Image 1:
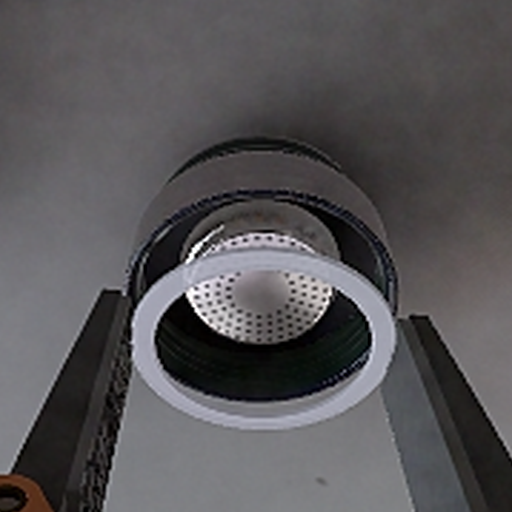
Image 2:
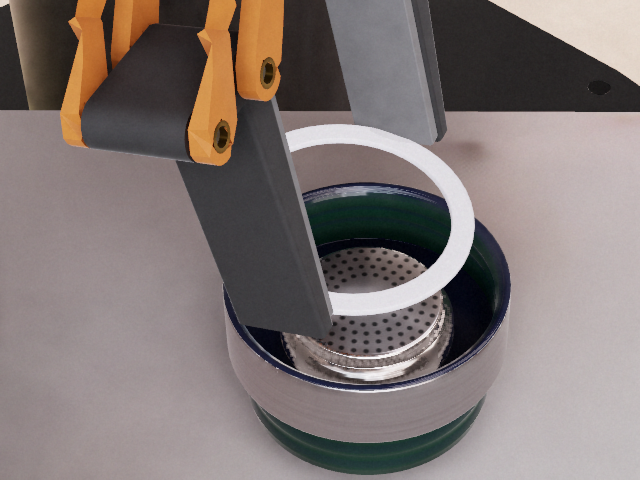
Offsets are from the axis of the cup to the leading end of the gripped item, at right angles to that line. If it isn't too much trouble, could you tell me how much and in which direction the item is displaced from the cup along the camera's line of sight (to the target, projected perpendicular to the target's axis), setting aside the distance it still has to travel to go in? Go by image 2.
1.4 mm away from the camera
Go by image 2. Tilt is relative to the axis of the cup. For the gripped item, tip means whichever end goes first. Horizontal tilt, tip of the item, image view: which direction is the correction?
Right
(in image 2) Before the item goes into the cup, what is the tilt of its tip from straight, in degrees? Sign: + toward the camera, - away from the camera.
-3°
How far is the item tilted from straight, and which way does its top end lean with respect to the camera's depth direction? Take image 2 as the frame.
3 degrees, top end toward the camera
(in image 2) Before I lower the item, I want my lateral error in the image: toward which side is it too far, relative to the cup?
The left.
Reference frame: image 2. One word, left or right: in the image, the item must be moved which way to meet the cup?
right
